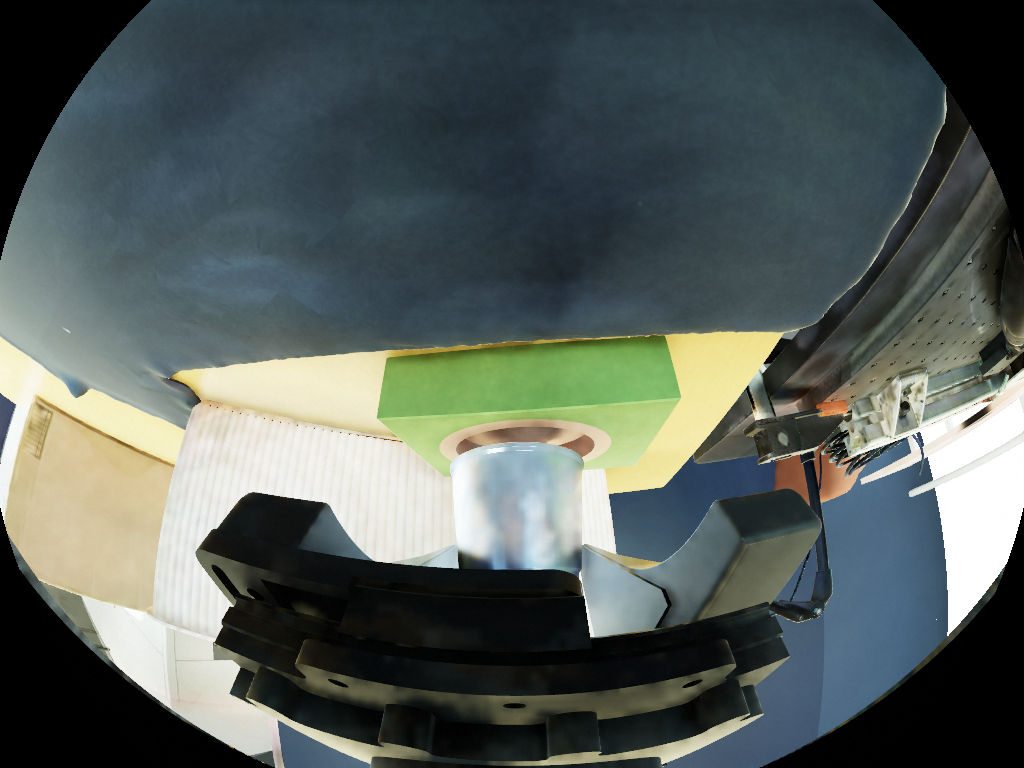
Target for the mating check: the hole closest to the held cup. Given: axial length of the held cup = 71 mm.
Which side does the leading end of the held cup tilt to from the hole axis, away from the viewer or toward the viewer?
Away
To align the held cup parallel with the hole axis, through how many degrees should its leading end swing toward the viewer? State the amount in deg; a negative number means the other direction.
+6
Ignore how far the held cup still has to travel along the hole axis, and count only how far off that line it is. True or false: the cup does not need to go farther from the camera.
False
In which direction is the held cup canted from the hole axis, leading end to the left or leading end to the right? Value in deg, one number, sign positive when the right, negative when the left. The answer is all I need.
-1
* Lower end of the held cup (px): (517, 468)
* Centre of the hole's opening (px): (525, 451)
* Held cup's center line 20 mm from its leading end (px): (518, 507)
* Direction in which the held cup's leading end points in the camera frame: [-0.03, -0.82, 0.57]
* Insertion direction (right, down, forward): [-0.02, -0.88, 0.48]
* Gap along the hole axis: 10.2 mm
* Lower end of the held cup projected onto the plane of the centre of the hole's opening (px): (516, 449)
